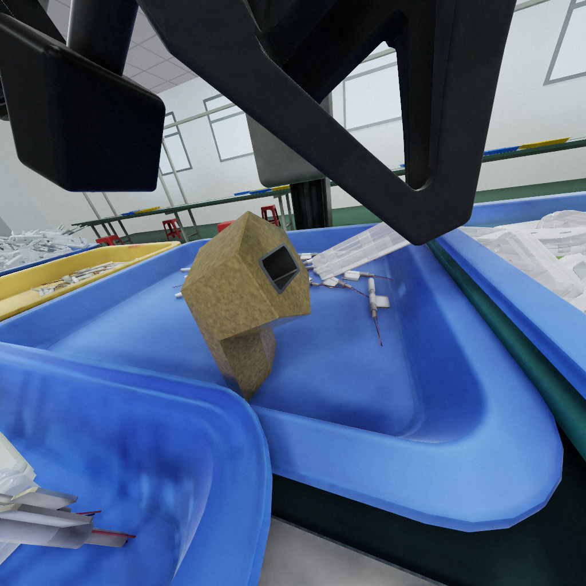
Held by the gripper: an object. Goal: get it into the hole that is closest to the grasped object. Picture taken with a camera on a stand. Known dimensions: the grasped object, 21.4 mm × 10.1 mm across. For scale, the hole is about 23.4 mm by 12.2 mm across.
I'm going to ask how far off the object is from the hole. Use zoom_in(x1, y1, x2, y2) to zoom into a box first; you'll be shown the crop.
zoom_in(230, 160, 430, 360)
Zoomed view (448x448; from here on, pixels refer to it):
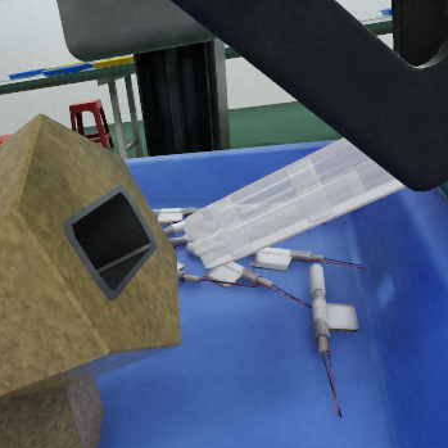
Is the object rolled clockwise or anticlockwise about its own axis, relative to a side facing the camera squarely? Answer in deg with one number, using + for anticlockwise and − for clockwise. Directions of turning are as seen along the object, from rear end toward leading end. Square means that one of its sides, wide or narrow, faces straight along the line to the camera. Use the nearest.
1
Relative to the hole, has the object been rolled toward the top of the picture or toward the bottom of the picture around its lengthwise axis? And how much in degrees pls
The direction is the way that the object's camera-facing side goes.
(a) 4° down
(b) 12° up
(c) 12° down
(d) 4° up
b
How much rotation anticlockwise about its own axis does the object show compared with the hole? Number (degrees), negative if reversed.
-12
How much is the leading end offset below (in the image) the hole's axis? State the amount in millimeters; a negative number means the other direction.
7.6
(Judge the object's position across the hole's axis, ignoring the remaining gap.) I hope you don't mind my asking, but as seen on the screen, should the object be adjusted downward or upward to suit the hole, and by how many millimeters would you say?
Upward, 7.6 mm
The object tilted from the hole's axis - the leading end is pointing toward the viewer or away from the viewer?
toward
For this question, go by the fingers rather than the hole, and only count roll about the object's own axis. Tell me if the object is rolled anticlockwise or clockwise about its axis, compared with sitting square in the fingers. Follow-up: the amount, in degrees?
clockwise, 13°
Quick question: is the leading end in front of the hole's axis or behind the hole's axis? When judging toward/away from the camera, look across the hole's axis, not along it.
behind
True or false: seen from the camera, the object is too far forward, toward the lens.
False
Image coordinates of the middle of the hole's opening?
[117, 236]
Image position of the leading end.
[194, 245]
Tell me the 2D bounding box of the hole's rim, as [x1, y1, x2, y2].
[68, 190, 153, 294]
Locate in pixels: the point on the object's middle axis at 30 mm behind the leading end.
[358, 168]
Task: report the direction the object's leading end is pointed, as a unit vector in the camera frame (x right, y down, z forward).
[-0.83, 0.36, 0.42]
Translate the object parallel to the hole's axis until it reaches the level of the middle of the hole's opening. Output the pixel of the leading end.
[158, 262]
